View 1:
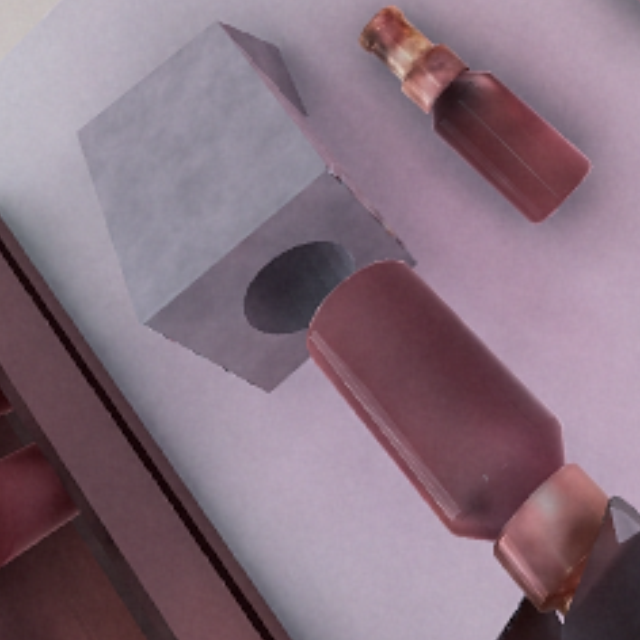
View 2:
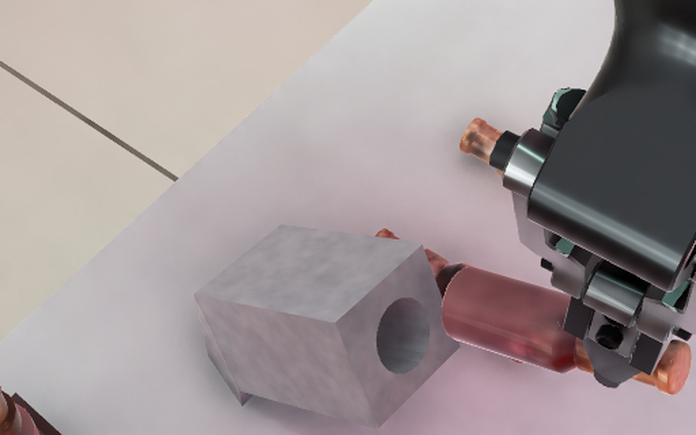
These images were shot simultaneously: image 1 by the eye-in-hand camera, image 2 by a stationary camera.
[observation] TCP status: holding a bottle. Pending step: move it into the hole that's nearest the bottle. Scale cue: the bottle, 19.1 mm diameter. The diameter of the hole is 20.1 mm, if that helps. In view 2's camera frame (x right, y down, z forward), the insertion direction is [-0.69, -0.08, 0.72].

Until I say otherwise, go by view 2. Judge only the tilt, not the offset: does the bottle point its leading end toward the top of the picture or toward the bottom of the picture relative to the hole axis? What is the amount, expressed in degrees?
up, 6.0°

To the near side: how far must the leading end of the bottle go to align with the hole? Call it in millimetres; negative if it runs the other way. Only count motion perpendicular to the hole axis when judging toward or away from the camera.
0.1

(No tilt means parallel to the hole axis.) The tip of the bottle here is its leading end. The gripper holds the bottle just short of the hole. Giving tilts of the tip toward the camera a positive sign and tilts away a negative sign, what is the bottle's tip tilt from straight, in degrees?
+12.5°

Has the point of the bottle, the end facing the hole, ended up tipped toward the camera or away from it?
Toward the camera
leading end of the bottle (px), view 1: (354, 303)
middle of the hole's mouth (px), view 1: (301, 289)
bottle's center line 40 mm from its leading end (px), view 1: (558, 534)
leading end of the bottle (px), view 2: (458, 300)
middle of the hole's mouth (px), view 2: (403, 335)
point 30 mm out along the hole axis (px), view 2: (493, 353)
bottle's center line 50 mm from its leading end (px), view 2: (643, 356)
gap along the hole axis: 16.0 mm
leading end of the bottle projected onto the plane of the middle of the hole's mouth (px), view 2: (411, 293)
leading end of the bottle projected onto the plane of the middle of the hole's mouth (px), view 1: (311, 236)
